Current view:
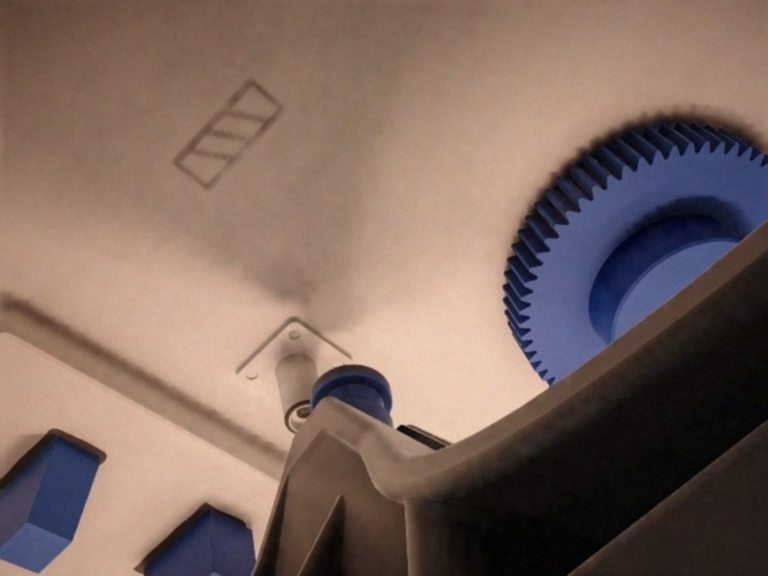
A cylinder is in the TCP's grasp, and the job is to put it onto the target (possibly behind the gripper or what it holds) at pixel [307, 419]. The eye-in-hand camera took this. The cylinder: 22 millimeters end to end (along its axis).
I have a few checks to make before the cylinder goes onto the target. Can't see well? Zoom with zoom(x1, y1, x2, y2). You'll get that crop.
zoom(260, 260, 490, 490)
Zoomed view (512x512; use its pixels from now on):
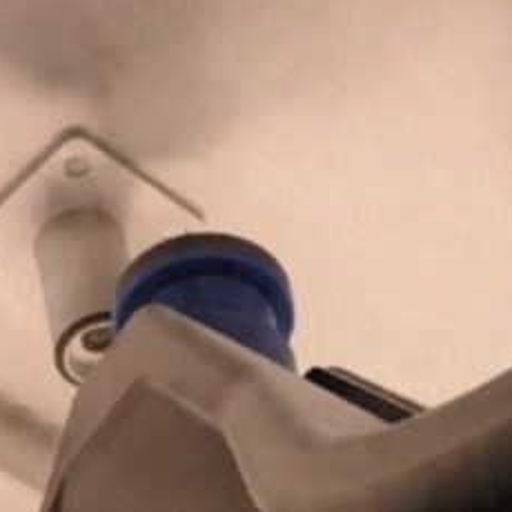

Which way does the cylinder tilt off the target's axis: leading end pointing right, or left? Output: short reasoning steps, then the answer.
Leading end at [201, 300]
10 mm back along its center line: [211, 383]
If it were straight, that would be at [227, 382]
The difference has a component of 16.0 px left
At about 13.08 px/mm, that's 16.0 / 13.08 = 1.2 mm
Its back end leans asin(1.2 / 10) = 7° that way, so its leading end points right
Final answer: Right

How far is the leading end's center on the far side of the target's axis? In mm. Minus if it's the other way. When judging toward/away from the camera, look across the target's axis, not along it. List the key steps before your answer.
Leading end at [201, 300], target at [105, 354]
Gap along the axis ≈ 2.8 mm
Pushed straight on, it lands at [195, 279]
Its miss has a component of 48.5 px toward the camera
Scale that way ≈ 9.13 px/mm
Offset = 48.5 / 9.13 = 5.3 mm
Final answer: -5.3

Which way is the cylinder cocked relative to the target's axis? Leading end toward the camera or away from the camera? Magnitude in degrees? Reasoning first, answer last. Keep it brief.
Leading end at [201, 300]
10 mm back along its center line: [211, 383]
If it were straight, that would be at [227, 382]
The difference has a component of 2.5 px toward the camera
At about 9.57 px/mm, that's 2.5 / 9.57 = 0.3 mm
Its back end leans asin(0.3 / 10) = 2° that way, so its leading end points away from the camera
Final answer: Away, 2 degrees
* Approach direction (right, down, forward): [-0.23, -0.52, 0.82]
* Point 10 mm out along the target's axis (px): [124, 437]
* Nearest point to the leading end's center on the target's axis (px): [110, 376]
